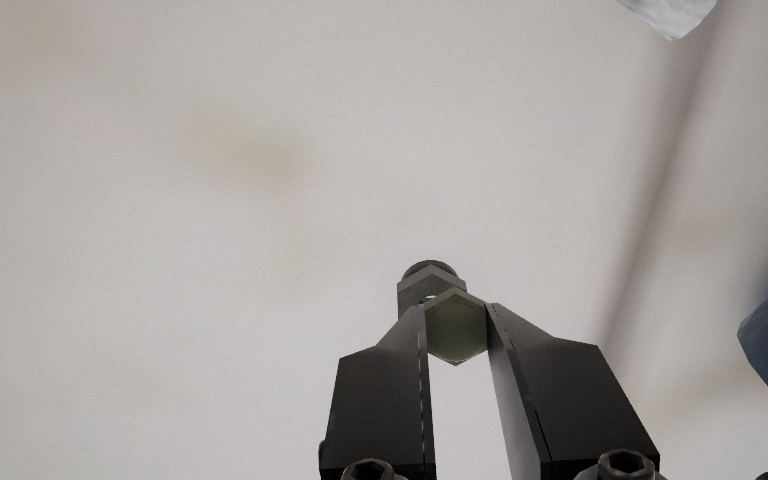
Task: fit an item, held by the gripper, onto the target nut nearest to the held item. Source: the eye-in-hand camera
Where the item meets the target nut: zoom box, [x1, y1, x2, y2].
[330, 190, 530, 390]
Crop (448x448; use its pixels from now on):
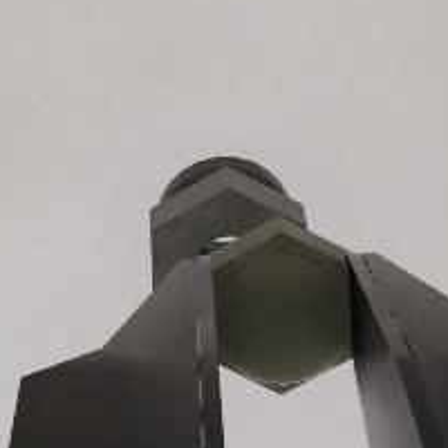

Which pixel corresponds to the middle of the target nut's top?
(230, 272)

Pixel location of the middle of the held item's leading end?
(278, 293)

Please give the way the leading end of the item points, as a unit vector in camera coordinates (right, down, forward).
[0.02, -0.35, 0.94]

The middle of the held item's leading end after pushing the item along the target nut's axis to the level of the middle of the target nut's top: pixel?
(271, 250)

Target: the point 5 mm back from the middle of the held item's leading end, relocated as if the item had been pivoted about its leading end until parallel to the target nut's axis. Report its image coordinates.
(282, 321)

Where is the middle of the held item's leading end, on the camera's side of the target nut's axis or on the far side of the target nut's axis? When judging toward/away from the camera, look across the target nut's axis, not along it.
camera's side

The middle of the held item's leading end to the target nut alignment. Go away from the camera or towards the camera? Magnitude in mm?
away, 1.7 mm

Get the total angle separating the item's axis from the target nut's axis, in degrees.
0°
